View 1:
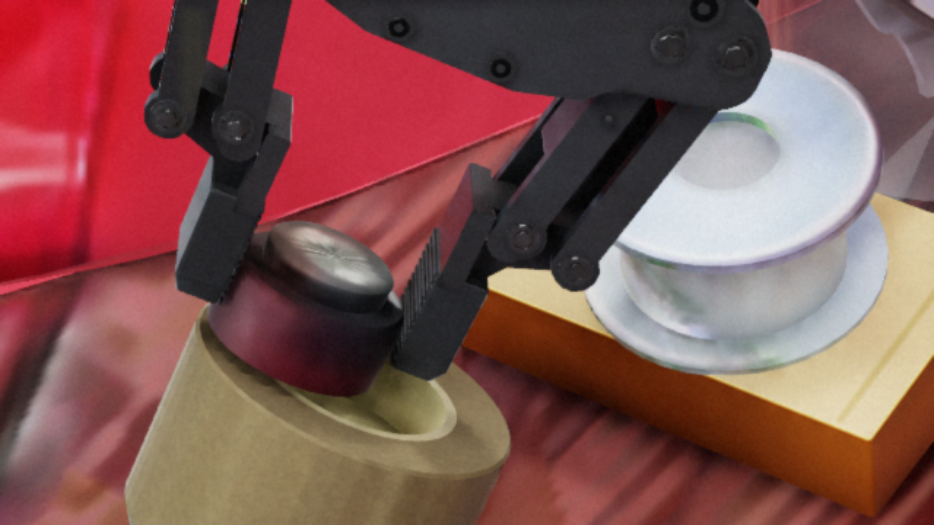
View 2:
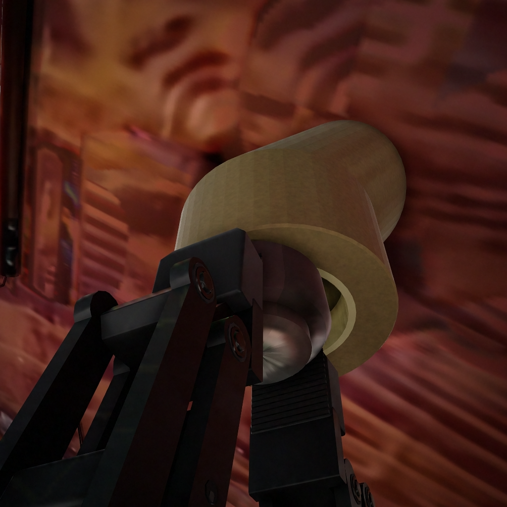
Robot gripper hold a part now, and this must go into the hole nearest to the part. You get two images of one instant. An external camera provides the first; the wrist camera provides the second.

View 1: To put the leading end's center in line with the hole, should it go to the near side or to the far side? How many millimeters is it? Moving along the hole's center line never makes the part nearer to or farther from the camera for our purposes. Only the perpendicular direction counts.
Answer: 3 mm to the far side
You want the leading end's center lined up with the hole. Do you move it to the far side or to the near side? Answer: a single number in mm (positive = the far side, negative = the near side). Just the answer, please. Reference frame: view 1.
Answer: 3
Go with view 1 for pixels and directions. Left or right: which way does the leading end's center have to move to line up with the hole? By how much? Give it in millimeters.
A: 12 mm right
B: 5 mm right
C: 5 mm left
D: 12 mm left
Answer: A
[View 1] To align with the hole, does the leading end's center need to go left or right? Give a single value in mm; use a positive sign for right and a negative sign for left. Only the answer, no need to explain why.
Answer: 12
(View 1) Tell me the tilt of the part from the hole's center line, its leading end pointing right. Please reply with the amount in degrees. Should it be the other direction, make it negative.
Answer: -1
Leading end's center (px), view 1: (290,346)
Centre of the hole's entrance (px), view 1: (355,379)
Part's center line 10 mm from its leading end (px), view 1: (315,292)
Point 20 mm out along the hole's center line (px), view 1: (404,273)
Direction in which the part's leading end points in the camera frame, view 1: [-0.41, 0.84, 0.36]
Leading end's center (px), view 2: (256,291)
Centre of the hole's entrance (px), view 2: (280,318)
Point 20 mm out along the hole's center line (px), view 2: (284,390)
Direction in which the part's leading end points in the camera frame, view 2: [0.00, -0.65, 0.76]
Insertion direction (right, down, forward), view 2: [0.01, -0.63, 0.77]
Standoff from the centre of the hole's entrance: 2 mm
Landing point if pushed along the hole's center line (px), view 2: (256,285)
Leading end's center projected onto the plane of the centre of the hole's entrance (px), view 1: (286,356)
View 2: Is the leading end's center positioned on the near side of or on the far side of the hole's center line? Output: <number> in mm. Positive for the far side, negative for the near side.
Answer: -11
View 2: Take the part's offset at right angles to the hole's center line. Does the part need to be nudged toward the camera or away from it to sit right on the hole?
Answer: Away from it
